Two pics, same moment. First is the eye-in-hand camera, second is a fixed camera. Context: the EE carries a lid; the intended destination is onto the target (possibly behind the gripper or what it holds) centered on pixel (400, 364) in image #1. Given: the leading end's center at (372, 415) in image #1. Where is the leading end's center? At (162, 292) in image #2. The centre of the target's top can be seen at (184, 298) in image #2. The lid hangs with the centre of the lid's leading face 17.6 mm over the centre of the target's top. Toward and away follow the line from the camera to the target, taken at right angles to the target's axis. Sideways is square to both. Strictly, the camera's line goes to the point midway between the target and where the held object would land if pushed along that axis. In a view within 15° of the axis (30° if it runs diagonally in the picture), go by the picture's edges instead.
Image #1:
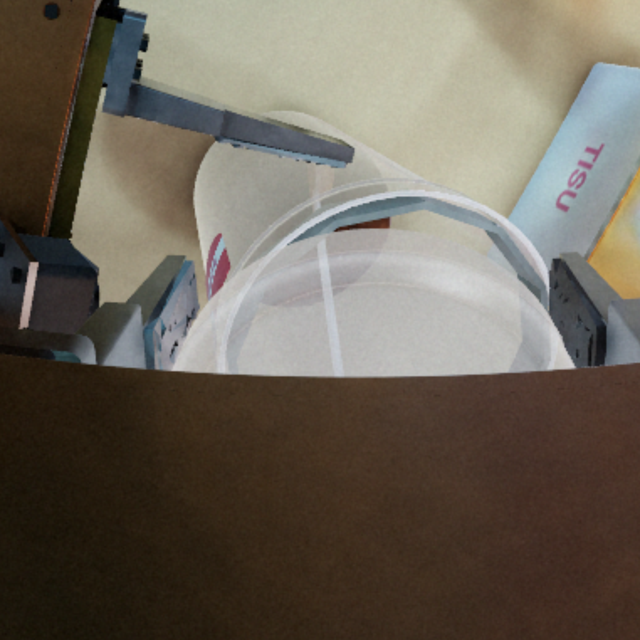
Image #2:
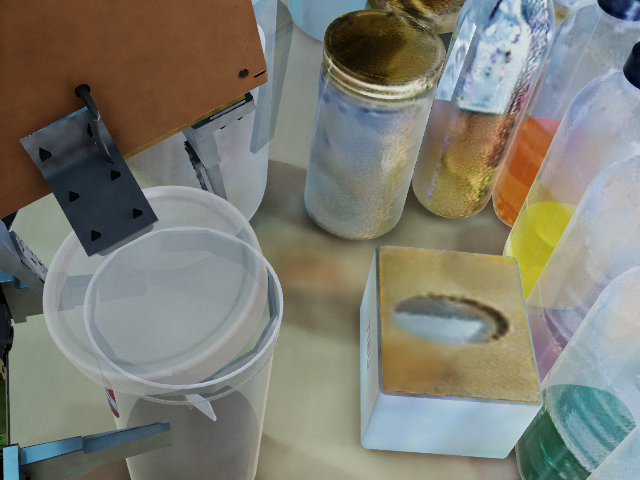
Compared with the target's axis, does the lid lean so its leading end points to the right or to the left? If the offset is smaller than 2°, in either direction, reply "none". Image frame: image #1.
right
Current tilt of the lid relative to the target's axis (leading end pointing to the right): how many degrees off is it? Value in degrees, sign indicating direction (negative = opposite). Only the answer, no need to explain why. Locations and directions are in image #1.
12.8
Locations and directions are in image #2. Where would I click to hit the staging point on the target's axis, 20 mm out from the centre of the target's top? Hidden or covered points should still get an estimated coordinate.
(183, 273)
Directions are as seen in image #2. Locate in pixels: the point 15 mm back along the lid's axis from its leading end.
(152, 276)
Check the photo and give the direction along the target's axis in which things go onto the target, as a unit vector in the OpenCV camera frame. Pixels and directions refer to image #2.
[-0.10, 0.64, 0.76]
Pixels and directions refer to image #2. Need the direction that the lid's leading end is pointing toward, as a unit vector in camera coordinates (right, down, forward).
[0.11, 0.54, 0.84]
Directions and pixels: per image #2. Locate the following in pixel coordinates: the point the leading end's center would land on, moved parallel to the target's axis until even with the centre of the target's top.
(164, 314)
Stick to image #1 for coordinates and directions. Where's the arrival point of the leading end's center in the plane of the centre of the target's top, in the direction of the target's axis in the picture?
(354, 384)
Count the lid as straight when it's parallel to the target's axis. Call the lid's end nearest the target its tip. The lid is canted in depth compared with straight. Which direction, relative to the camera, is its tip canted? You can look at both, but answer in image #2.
Away from the camera
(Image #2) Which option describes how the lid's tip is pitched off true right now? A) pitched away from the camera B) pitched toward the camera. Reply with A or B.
A
